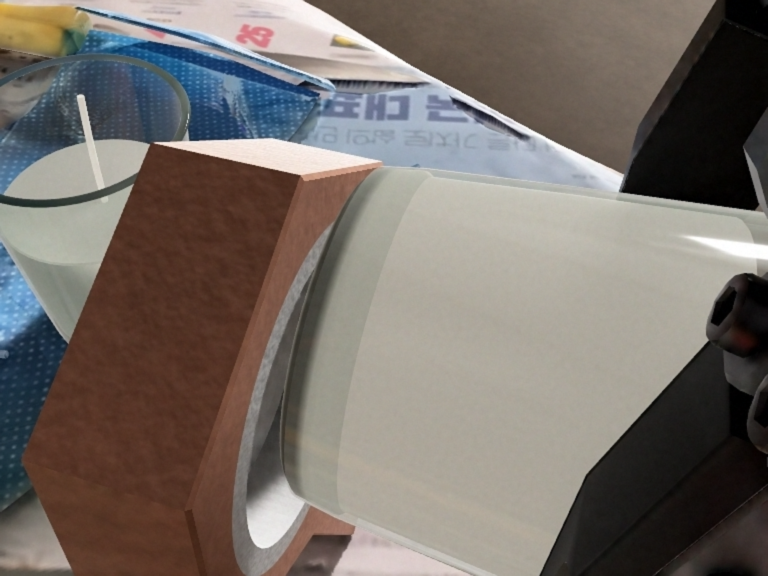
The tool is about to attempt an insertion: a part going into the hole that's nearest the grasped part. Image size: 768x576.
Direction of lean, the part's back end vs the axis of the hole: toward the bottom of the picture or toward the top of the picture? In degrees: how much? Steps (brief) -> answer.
Leading end at (340, 329)
30 mm back along its center line: (528, 379)
If it were straight, that would be at (528, 377)
The difference has a component of 1.6 px toward the bottom of the picture
At about 6.64 px/mm, that's 1.6 / 6.64 = 0.2 mm
Its back end leans asin(0.2 / 30) = 0° that way
=> 0°
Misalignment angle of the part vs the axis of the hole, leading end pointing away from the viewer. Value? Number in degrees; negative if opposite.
-1
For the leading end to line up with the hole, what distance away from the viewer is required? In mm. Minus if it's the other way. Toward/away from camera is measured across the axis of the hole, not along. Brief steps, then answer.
Leading end at (340, 329), hole at (312, 392)
Gap along the axis ≈ 9.3 mm
Pushed straight in, it lands at (285, 315)
Its miss has a component of 45.4 px toward the viewer
Scale that way ≈ 1.54 px/mm
Offset = 45.4 / 1.54 = 29.5 mm
=> 29.5
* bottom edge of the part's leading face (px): (295, 494)
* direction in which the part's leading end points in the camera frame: [-0.95, -0.24, 0.19]
